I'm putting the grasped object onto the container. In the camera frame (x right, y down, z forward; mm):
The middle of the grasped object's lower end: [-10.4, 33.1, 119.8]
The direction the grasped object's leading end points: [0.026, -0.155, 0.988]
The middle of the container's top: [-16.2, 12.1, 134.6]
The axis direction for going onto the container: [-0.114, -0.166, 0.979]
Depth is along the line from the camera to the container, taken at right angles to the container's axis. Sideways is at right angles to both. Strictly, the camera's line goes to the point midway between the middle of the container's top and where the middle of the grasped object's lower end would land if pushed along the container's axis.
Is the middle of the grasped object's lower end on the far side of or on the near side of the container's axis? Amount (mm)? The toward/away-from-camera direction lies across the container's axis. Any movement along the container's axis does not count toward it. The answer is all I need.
Far side, 18.2 mm
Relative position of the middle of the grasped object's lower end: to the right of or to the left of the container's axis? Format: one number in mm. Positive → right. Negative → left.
3.4
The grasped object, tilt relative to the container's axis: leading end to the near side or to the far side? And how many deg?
Far side, 1°
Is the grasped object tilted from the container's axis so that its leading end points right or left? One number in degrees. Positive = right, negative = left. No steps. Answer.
8
